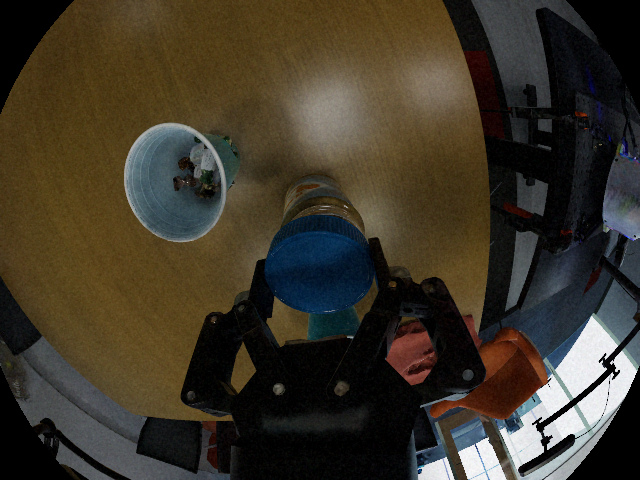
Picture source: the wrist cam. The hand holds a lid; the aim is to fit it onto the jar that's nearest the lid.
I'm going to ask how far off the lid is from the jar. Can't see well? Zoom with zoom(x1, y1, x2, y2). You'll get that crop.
zoom(240, 170, 430, 360)
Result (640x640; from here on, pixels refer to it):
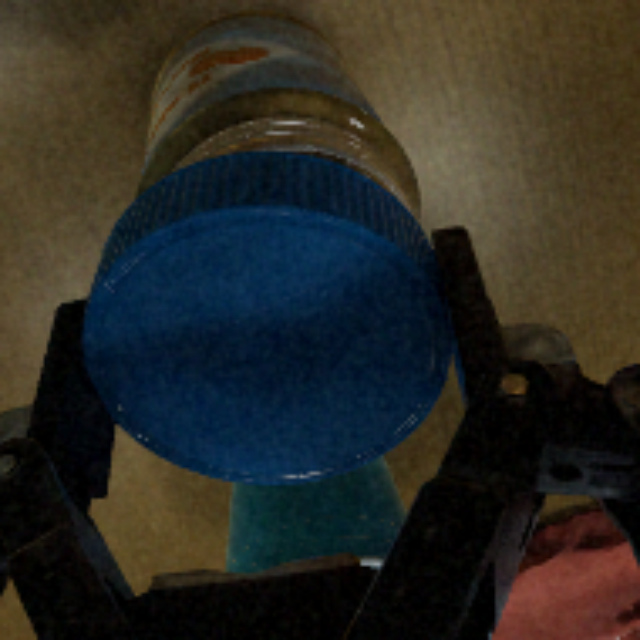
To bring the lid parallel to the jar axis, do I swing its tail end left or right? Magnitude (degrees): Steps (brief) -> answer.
Leading end at [268, 305]
10 mm back along its center line: [266, 335]
If it were straight, that would be at [272, 332]
The difference has a component of 5.9 px left
At about 5.03 px/mm, that's 5.9 / 5.03 = 1.2 mm
Its tail end leans asin(1.2 / 10) = 7° that way, so its leading end points right
=> Right, 7°
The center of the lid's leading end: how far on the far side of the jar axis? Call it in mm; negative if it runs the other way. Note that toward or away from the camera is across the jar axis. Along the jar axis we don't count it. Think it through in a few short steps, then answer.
Leading end at [268, 305], jar at [288, 273]
Gap along the axis ≈ 18.2 mm
Pushed straight on, it lands at [261, 262]
Its miss has a component of 15.8 px toward the camera
Scale that way ≈ 3.75 px/mm
Offset = 15.8 / 3.75 = 4.2 mm
=> -4.2
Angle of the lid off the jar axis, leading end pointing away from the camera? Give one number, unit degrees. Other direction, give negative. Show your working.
If it were straight, the lid would be seen about 33° from end-on
It's seen about 38° from end-on
Its tail end leans 38 - 33 = 5° away from the camera, so its leading end points toward the camera
=> -5
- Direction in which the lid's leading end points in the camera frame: [0.02, -0.54, 0.84]
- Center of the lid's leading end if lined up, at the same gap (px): [297, 316]
